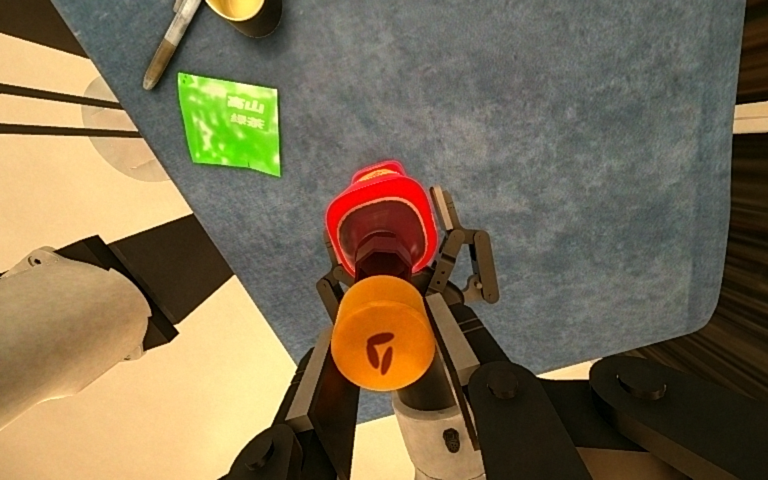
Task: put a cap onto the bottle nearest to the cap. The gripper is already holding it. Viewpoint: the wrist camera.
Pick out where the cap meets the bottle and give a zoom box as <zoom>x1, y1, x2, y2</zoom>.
<zoom>300, 210, 480, 390</zoom>
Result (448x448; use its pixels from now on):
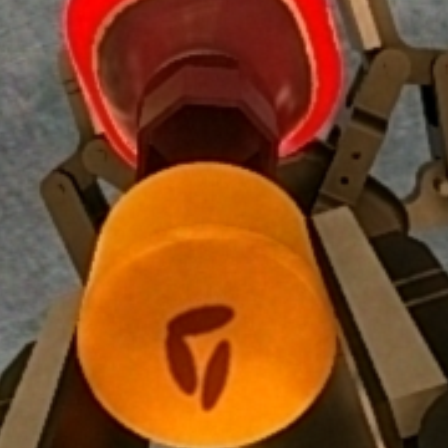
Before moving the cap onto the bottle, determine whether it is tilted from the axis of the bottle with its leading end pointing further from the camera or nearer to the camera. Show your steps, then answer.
Leading end at (205, 261)
10 mm back along its center line: (206, 306)
If it were straight, that would be at (205, 312)
The difference has a component of 5.6 px nearer to the camera
At about 6.44 px/mm, that's 5.6 / 6.44 = 0.9 mm
Its tail end leans asin(0.9 / 10) = 5° that way, so its leading end points further from the camera
=> Further
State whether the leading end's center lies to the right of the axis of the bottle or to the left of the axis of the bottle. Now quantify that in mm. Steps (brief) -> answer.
Leading end at (205, 261), bottle at (206, 162)
Gap along the axis ≈ 18.7 mm
Pushed straight on, it lands at (205, 191)
Its miss has a component of 2.2 px to the left
Scale that way ≈ 6.0 px/mm
Offset = 2.2 / 6.0 = 0.4 mm
=> Left, 0.4 mm
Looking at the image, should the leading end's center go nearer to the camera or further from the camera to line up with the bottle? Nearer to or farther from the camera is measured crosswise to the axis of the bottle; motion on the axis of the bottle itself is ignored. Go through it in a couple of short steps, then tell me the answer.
Leading end at (205, 261), bottle at (206, 162)
Gap along the axis ≈ 18.7 mm
Pushed straight on, it lands at (205, 191)
Its miss has a component of 29.1 px further from the camera
Scale that way ≈ 5.28 px/mm
Offset = 29.1 / 5.28 = 5.5 mm
=> Nearer
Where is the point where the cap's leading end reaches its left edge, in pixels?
(96, 263)
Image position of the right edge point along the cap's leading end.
(313, 259)
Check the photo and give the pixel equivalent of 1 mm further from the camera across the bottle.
5.4
